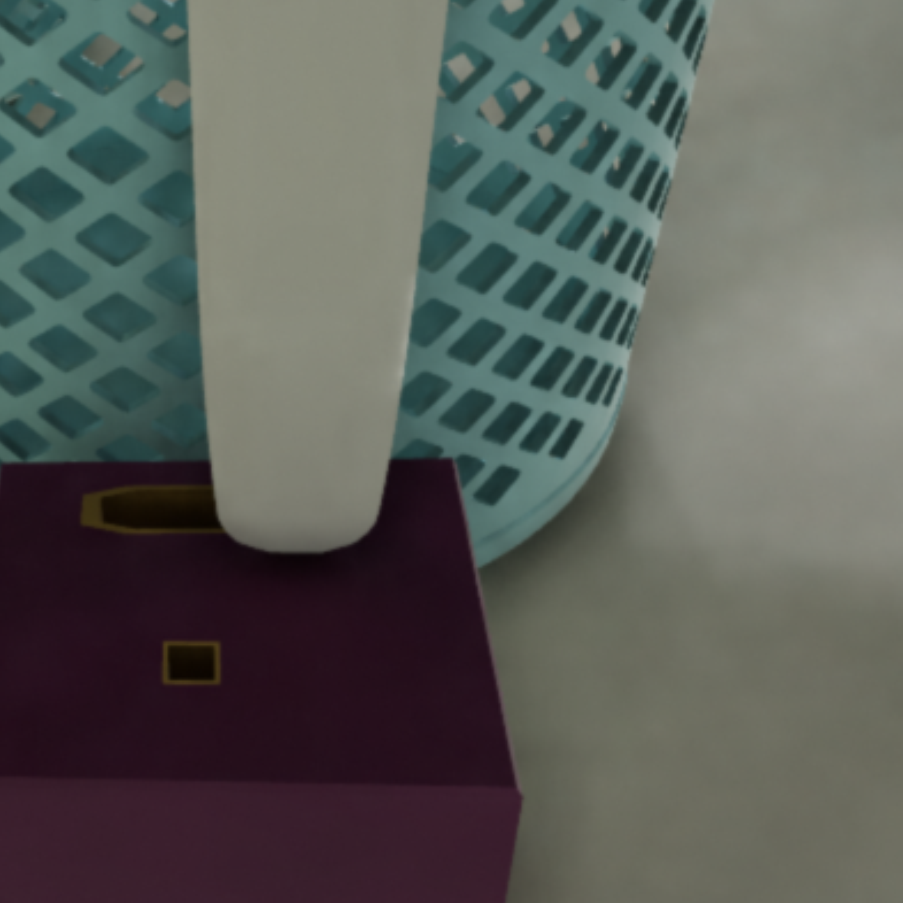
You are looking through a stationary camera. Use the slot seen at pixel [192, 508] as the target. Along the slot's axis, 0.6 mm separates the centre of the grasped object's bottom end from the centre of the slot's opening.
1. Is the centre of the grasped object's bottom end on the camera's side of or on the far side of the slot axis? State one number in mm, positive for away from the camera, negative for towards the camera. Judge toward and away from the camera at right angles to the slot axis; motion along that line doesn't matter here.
-3.7
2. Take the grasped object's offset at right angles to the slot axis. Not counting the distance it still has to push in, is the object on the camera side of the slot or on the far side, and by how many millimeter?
On the camera side, 3.7 mm.
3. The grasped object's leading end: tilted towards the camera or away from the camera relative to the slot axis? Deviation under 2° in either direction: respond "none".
none
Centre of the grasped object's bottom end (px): (295, 542)
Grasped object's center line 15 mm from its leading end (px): (300, 336)
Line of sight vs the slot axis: 48°
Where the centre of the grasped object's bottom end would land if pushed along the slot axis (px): (295, 550)
